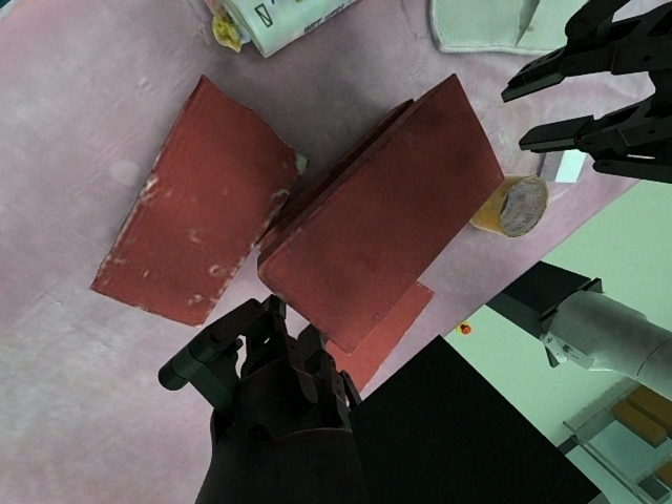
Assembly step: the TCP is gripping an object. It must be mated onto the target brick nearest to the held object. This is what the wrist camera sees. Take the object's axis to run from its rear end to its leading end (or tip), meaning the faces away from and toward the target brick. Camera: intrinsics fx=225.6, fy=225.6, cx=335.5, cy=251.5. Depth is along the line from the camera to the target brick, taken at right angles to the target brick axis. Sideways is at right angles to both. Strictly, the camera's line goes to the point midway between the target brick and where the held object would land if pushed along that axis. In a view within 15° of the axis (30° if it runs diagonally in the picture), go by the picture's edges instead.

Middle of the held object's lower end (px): x=373, y=216
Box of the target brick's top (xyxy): [249, 94, 457, 304]
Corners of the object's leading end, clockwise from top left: x=253, y=260, x=417, y=99, x=464, y=183, x=332, y=328
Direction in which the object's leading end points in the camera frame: [-0.34, -0.17, 0.93]

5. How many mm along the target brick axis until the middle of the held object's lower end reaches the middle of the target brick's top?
Hard to tell from this far: roughly 17 to 46 mm. A closer look would help.
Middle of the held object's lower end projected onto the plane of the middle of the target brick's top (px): x=365, y=212
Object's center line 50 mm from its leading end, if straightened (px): x=395, y=227
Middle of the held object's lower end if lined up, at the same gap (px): x=368, y=215

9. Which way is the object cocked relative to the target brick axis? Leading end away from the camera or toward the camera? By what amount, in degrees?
Toward, 0.9 degrees

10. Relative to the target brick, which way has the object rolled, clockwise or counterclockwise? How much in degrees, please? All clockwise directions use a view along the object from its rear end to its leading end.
Counterclockwise, 0.8 degrees

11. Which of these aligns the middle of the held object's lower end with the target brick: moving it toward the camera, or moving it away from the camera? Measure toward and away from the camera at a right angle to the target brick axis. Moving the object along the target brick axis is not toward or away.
Toward

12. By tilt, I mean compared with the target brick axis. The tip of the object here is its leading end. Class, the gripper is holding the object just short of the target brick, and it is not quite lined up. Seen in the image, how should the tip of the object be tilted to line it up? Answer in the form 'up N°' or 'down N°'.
up 11.4°

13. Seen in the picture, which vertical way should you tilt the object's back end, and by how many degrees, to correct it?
Down, 11.4°
